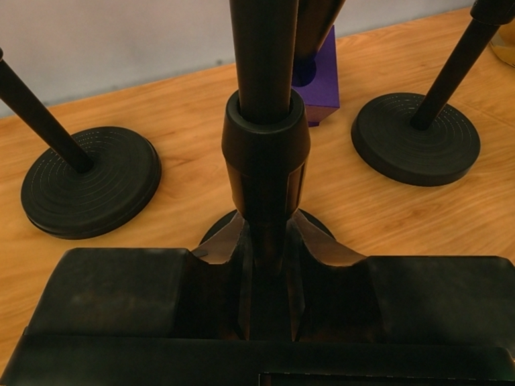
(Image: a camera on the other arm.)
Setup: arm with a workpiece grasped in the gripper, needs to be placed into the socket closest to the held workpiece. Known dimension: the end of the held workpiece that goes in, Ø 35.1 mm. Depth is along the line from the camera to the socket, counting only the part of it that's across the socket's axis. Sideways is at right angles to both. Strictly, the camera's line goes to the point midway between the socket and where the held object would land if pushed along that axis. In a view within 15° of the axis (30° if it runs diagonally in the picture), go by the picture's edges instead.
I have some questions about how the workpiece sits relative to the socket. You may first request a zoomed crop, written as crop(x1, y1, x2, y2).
crop(220, 0, 350, 130)
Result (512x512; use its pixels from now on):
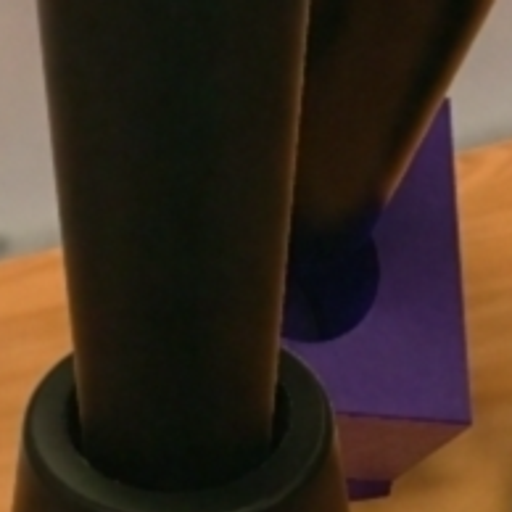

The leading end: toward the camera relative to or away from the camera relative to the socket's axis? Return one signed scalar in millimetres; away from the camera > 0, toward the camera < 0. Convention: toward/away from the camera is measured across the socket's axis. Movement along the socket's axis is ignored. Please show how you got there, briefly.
Leading end at (297, 192), socket at (298, 256)
Gap along the axis ≈ 8.7 mm
Pushed straight in, it lands at (281, 217)
Its miss has a component of 18.4 px away from the camera
Scale that way ≈ 3.98 px/mm
Offset = 18.4 / 3.98 = 4.6 mm
=> 4.6

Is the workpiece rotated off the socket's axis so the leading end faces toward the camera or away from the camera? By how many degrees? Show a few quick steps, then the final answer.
If it were straight, the workpiece would be seen about 41° from end-on
It's seen about 42° from end-on
Its rear end leans 42 - 41 = 1° away from the camera, so its leading end points toward the camera
=> toward, 1 degree
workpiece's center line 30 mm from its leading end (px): (346, 73)
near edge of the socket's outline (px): (254, 321)
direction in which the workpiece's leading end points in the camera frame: [-0.15, 0.18, 0.97]
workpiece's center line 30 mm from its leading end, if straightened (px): (366, 89)
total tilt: 9 degrees
